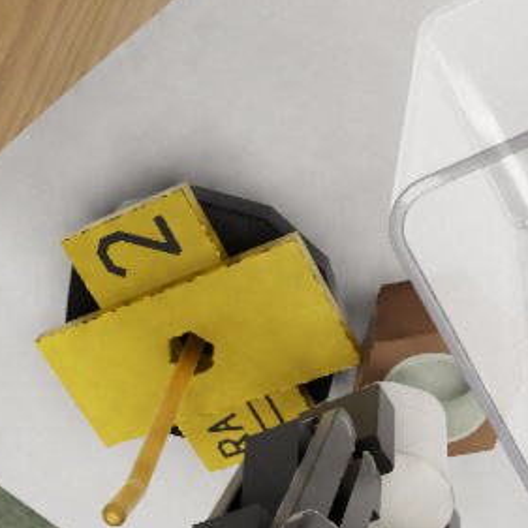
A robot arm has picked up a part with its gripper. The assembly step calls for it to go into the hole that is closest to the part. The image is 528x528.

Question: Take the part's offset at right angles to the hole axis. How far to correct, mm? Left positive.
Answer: -9.2 mm
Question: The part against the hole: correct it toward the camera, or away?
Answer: away
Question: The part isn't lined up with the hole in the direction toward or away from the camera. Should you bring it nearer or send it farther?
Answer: Farther
